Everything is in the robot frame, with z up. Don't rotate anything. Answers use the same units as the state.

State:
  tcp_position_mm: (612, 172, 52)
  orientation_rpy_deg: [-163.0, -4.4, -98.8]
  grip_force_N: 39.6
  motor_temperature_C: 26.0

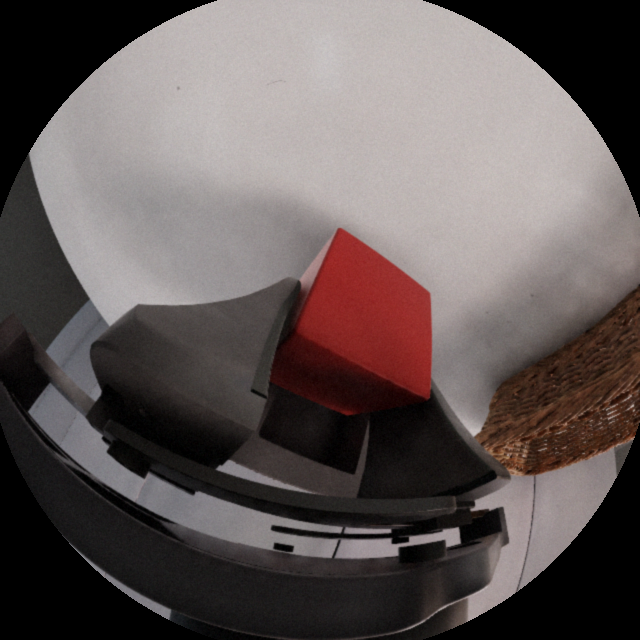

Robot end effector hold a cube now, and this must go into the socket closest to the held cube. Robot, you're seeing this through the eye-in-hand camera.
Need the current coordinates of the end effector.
(612, 172, 52)
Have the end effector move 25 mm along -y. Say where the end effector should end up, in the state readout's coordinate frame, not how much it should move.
(612, 147, 52)
